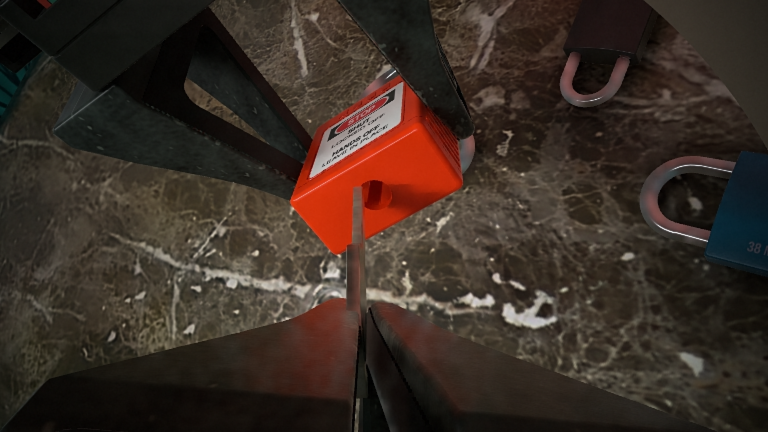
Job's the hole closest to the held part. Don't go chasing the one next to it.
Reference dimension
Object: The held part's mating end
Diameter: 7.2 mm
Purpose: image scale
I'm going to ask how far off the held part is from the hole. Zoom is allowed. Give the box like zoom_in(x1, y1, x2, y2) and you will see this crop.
zoom_in(290, 130, 430, 270)
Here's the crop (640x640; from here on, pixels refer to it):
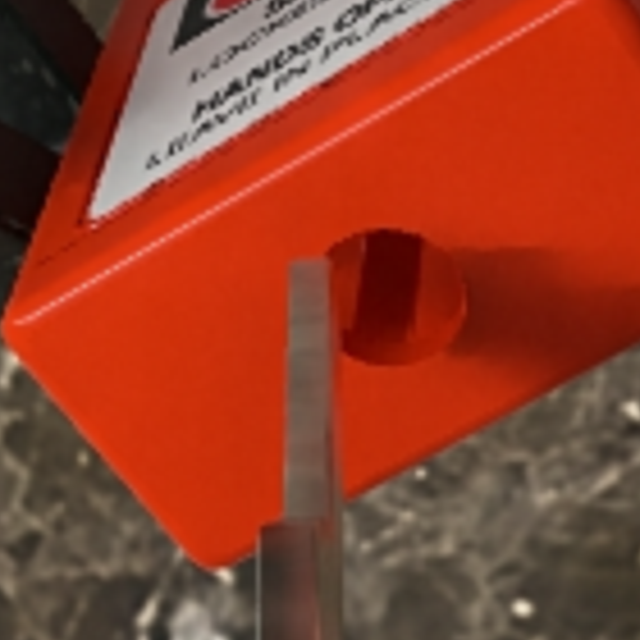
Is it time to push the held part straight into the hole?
No. Tilt the held part's rear end 5 deg left, pivoting on its leading end. Shift the held part 3.7 mm right and 1.6 mm farther from the camera. Then slide it straight in.
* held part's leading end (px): (316, 293)
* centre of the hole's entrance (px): (387, 298)
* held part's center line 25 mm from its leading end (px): (313, 572)
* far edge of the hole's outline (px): (376, 365)
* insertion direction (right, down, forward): [0.05, -0.52, 0.85]
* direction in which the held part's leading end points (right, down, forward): [-0.03, -0.52, 0.86]
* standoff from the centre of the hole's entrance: 3.5 mm
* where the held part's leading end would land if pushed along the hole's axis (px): (322, 261)
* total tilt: 5 deg
